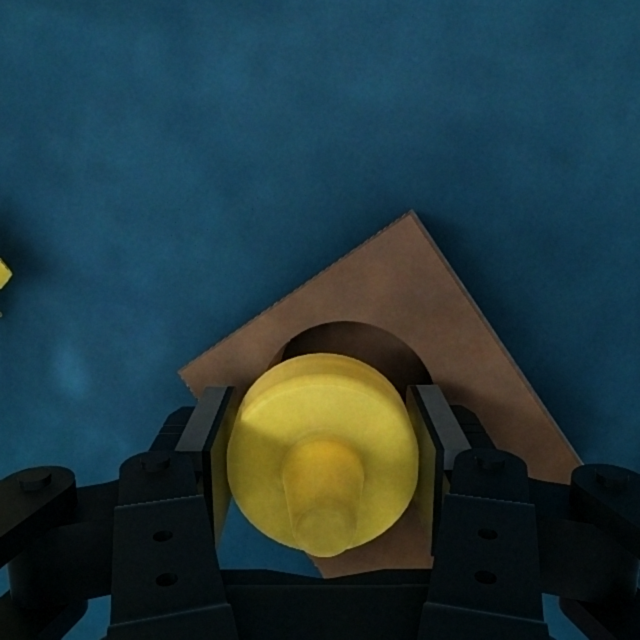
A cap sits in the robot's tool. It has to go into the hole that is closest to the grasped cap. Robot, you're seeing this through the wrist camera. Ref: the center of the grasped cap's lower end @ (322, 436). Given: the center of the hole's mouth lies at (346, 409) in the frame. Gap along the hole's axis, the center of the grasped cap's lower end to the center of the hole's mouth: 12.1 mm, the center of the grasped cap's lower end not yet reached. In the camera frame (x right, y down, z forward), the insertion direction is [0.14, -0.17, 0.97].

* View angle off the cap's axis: 24°
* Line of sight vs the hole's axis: 19°
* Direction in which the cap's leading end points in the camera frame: [0.00, -0.25, 0.97]
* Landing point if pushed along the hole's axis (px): (329, 420)
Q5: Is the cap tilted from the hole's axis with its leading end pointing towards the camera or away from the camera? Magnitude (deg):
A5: Towards, 1°
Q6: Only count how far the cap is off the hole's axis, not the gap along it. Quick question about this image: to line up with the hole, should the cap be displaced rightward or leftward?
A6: It should be displaced rightward.
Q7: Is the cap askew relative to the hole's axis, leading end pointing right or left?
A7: Left
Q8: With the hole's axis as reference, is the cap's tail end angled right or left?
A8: Right
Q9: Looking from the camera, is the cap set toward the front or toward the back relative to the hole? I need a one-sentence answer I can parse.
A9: It is set toward the back.
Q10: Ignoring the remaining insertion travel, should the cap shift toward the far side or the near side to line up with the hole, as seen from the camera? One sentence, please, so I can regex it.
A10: It should shift toward the near side.
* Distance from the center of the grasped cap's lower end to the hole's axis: 5 mm
